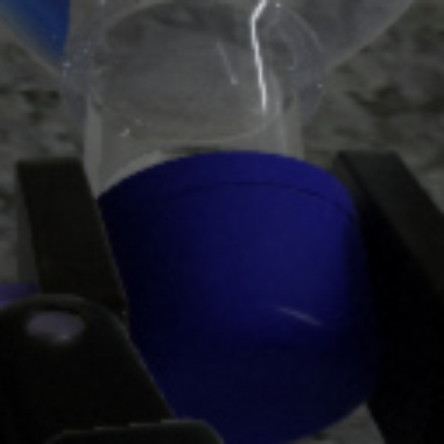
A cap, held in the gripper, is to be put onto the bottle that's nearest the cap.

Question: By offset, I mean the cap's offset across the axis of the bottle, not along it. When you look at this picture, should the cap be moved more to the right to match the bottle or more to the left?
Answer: left

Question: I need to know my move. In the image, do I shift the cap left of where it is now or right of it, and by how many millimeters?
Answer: Left of it, 2 mm

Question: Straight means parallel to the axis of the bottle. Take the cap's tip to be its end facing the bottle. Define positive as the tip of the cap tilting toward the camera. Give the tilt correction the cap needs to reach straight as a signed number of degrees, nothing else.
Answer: -7

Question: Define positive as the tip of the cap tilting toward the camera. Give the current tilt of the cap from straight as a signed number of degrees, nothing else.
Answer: 7

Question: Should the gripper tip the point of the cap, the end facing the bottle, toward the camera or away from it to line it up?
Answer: Away from it

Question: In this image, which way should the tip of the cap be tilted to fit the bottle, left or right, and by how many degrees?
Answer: Right, 6 degrees

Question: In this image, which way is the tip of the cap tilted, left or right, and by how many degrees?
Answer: Left, 6 degrees

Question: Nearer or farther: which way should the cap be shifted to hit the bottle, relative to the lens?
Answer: Farther

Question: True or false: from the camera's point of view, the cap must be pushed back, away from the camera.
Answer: True
